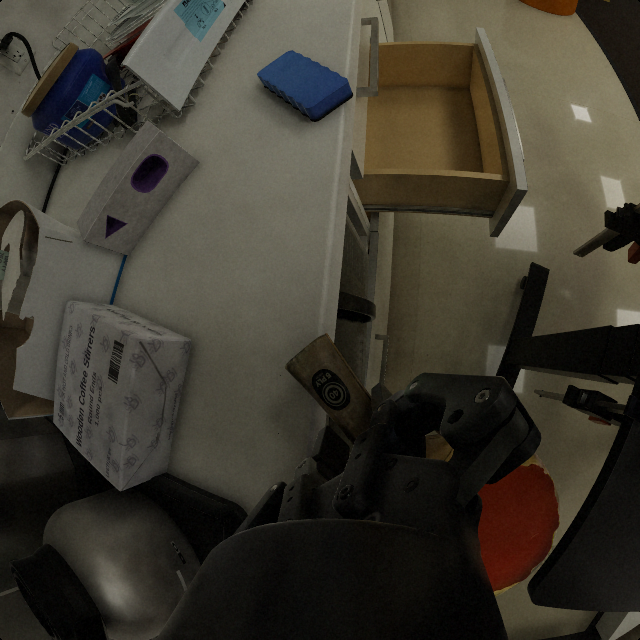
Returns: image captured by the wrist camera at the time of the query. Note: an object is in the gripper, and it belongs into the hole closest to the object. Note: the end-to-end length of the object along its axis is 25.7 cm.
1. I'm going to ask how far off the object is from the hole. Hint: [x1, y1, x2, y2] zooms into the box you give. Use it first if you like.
[20, 70, 410, 460]
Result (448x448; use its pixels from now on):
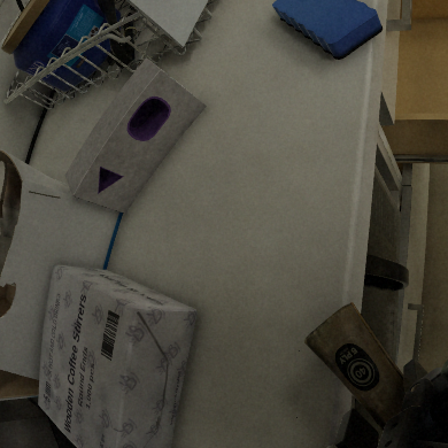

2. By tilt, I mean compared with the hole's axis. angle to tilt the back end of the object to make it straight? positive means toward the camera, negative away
+7°

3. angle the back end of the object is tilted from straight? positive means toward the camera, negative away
-7°

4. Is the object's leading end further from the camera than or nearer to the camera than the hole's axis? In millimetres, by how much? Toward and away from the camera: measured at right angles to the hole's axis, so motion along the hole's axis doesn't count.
Nearer, 0.2 mm

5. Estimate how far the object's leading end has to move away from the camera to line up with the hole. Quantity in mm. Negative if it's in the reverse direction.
0.2

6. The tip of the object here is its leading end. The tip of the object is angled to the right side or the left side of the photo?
It is angled to the right side.

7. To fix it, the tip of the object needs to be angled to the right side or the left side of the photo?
It needs to be angled to the left side.
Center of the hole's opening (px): (149, 119)
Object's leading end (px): (327, 321)
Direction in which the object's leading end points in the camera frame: [-0.60, -0.78, 0.16]
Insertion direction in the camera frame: [-0.67, -0.68, 0.28]
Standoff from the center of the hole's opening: 242.7 mm
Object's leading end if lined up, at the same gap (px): (328, 320)
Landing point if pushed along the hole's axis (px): (148, 119)
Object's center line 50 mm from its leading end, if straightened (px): (392, 389)
